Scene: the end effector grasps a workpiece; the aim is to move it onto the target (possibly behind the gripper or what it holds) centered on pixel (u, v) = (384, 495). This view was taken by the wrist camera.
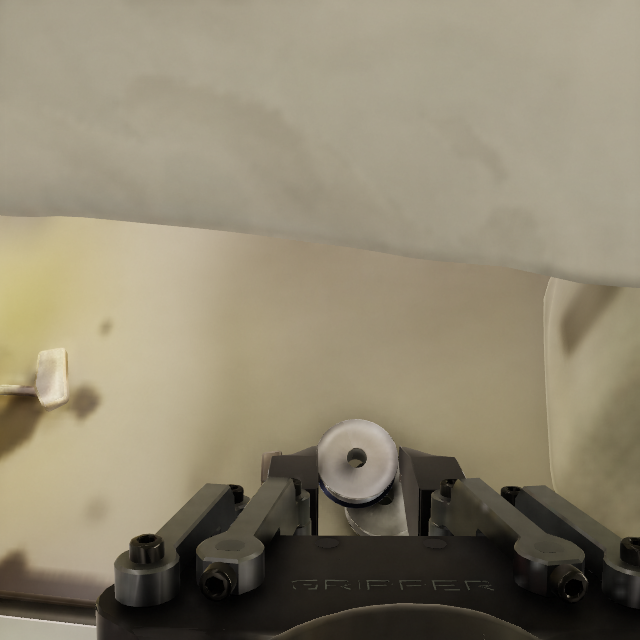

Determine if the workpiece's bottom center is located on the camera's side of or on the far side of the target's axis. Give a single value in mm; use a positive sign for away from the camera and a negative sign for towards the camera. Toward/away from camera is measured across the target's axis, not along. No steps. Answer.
7.7

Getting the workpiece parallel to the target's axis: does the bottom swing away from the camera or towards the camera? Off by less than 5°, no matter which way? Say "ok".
ok

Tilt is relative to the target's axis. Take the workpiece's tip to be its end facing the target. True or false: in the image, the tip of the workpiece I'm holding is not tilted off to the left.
False

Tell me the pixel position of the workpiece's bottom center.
[355, 469]

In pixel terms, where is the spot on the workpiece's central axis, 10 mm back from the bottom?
[356, 458]

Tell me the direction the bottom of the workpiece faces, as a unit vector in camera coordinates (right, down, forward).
[0.00, 0.50, 0.86]

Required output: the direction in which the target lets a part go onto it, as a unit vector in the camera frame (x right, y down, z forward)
[0.05, 0.52, 0.85]

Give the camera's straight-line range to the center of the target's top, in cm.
23.8 cm

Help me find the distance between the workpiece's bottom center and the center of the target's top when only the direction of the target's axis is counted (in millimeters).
1.7 mm

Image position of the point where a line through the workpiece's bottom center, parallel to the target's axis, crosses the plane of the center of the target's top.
[355, 470]
